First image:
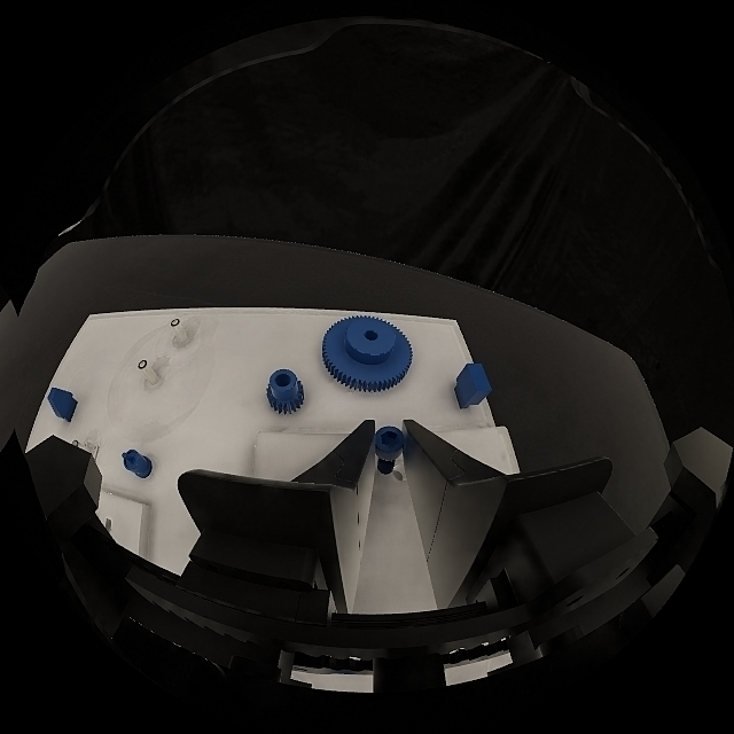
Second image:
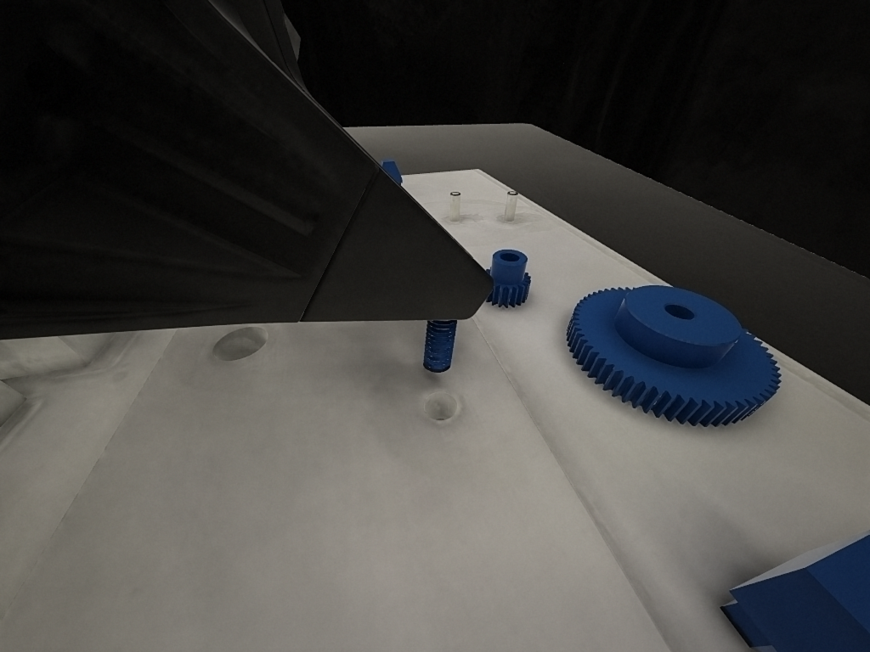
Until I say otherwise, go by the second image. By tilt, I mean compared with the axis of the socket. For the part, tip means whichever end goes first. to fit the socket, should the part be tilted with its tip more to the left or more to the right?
right
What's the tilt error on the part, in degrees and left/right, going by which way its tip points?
6° left
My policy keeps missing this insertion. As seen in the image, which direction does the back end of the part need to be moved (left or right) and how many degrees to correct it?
Left, 6 degrees
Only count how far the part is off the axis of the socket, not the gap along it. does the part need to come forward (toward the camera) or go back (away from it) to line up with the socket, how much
forward, 9.8 mm
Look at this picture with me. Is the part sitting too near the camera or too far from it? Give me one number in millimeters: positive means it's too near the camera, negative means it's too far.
-9.8 mm
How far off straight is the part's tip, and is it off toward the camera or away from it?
10°, toward the camera
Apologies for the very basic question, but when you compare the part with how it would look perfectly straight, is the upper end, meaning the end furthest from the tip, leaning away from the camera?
Yes
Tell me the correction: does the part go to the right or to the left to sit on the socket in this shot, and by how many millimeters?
To the right, 0.8 millimeters
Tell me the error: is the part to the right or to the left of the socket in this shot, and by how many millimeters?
To the left, 0.8 millimeters
